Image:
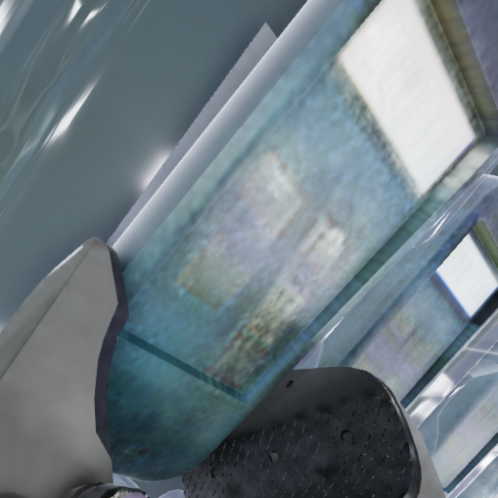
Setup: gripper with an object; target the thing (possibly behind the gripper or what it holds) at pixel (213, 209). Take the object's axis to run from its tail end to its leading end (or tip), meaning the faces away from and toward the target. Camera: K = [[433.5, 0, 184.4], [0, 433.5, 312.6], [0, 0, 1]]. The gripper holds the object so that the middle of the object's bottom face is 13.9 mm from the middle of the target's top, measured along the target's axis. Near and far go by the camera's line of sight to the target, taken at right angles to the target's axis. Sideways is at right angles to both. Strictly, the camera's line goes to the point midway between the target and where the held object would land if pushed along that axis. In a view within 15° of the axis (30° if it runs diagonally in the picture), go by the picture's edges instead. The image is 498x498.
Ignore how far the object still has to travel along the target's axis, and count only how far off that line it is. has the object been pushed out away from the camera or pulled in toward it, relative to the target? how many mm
pushed out away from the camera, 5 mm

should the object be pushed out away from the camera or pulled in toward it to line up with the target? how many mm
pulled in toward the camera, 5 mm

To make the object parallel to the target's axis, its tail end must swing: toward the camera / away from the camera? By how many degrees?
1° away

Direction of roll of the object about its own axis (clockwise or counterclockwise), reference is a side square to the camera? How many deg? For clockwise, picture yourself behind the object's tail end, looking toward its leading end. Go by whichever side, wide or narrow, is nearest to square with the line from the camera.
3° clockwise

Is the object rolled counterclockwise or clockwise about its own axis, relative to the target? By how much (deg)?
1° clockwise

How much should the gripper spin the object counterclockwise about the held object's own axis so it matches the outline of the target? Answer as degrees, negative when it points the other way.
1

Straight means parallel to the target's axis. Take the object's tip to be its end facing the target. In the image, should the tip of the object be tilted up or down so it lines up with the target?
down

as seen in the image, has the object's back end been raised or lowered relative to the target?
it's been lowered.

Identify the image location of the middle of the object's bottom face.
[257, 237]

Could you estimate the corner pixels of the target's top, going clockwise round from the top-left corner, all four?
[265, 19], [346, 131], [174, 350], [68, 294]

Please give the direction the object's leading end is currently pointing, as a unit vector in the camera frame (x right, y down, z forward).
[-0.33, -0.51, 0.79]

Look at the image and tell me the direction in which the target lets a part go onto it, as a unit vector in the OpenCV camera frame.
[-0.39, -0.45, 0.80]

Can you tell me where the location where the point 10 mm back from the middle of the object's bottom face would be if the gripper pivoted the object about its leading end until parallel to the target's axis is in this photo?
[283, 253]

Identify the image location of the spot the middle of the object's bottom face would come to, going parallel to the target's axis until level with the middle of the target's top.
[228, 220]
